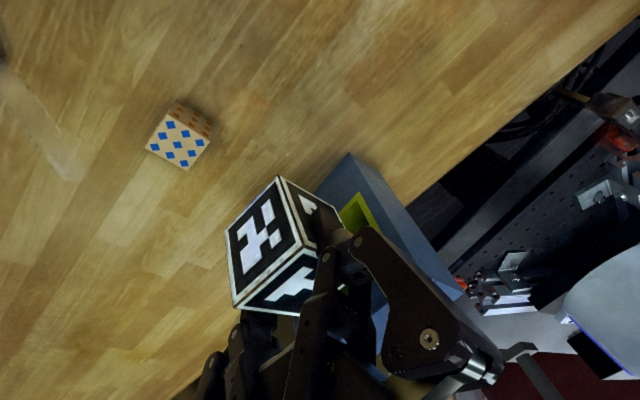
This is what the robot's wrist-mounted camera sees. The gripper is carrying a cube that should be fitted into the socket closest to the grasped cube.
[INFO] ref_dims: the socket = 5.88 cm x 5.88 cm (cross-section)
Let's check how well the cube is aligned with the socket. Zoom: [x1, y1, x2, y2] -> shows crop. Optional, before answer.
[210, 160, 430, 380]
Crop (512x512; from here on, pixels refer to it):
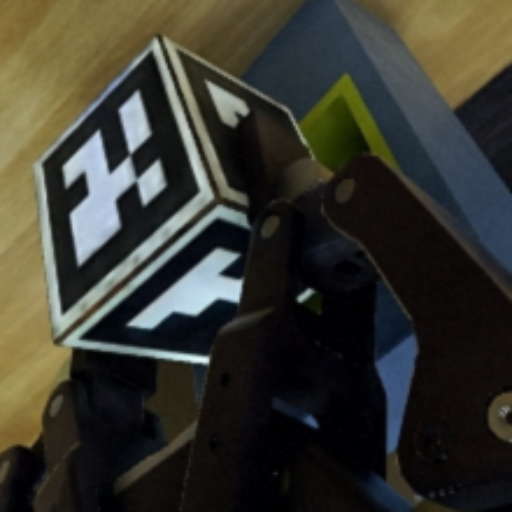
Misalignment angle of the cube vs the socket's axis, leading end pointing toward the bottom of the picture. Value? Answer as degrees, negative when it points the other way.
0
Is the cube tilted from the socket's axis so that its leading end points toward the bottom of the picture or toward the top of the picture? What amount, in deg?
0 degrees
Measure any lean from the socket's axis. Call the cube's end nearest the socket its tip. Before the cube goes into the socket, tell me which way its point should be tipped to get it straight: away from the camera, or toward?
Toward
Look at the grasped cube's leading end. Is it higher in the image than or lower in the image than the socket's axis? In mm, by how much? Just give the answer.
Lower, 9.7 mm
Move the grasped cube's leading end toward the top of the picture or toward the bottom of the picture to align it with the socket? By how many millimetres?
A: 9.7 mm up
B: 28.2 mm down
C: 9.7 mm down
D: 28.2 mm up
A
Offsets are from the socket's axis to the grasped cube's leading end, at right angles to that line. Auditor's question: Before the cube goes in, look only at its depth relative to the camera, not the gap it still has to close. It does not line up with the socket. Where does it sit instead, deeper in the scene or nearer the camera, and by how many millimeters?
Deeper in the scene, 6.0 mm
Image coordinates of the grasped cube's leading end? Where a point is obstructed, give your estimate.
(256, 230)
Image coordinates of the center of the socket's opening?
(307, 216)
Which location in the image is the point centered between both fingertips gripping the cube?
(192, 198)
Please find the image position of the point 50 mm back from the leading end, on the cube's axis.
(128, 185)
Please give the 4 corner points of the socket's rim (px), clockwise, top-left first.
(341, 92), (412, 230), (269, 355), (233, 206)
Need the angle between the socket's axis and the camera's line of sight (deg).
51 degrees
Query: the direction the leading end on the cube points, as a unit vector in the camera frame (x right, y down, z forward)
[0.64, 0.37, 0.67]
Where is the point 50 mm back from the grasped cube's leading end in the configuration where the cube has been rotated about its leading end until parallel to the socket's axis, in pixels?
(111, 176)
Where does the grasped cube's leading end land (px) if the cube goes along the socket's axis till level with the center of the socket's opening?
(285, 241)
